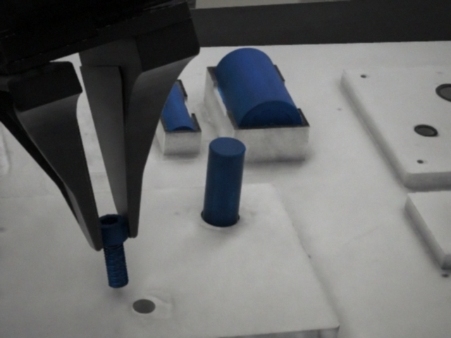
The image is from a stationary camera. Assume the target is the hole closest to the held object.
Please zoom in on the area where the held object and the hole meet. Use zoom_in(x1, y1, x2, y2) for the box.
zoom_in(40, 198, 180, 338)
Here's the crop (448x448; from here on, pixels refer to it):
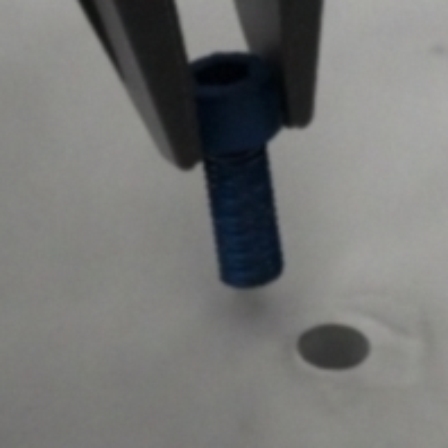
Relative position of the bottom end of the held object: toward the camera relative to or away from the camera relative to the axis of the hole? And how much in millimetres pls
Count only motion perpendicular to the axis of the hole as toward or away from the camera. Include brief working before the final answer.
Bottom at (252, 274), hole at (333, 346)
Gap along the axis ≈ 4.6 mm
Pushed straight in, it lands at (251, 303)
Its miss has a component of 38.8 px away from the camera
Scale that way ≈ 5.01 px/mm
Offset = 38.8 / 5.01 = 7.7 mm
Answer: 7.7 mm away
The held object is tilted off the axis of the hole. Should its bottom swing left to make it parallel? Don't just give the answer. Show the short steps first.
Bottom at (252, 274)
20 mm back along its center line: (231, 133)
If it were straight, that would be at (258, 145)
The difference has a component of 27.9 px left
At about 8.2 px/mm, that's 27.9 / 8.2 = 3.4 mm
Its top leans asin(3.4 / 20) = 10° that way, so its bottom points right
Answer: yes
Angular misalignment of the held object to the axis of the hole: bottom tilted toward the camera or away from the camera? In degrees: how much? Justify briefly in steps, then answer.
Bottom at (252, 274)
20 mm back along its center line: (231, 133)
If it were straight, that would be at (258, 145)
The difference has a component of 14.4 px away from the camera
At about 4.78 px/mm, that's 14.4 / 4.78 = 3.0 mm
Its top leans asin(3.0 / 20) = 9° that way, so its bottom points toward the camera
Answer: 9° toward
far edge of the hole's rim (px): (334, 323)
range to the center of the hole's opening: 48.3 cm
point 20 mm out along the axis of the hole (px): (341, 217)
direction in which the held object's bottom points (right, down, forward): [0.09, 0.91, 0.40]
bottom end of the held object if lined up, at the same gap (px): (335, 316)
